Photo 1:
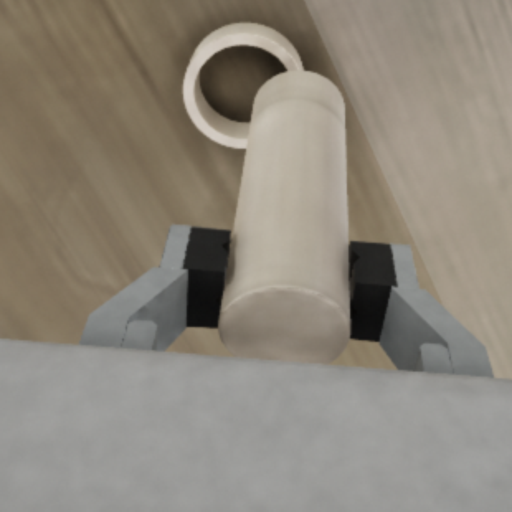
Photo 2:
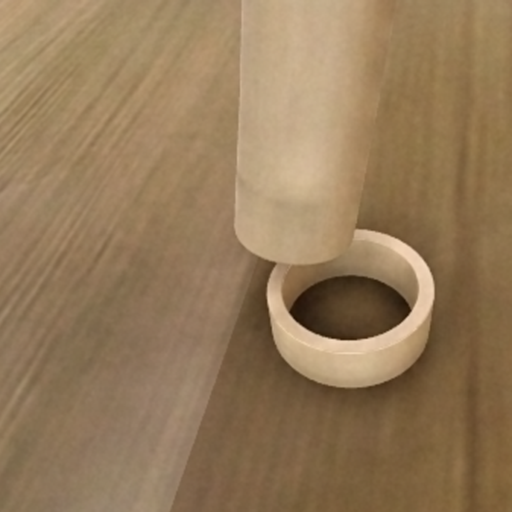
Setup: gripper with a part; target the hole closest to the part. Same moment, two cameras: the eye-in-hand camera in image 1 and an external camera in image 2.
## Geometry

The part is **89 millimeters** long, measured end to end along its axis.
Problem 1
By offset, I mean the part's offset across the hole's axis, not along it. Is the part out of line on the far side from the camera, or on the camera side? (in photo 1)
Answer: On the far side from the camera, 0.9 mm.

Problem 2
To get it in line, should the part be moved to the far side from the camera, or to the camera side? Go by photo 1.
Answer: To the camera side, 0.9 mm.

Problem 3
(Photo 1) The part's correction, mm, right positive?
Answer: -18.3 mm

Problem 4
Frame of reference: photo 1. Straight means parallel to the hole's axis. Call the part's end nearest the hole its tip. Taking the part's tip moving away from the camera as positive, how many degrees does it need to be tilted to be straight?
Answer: 12°
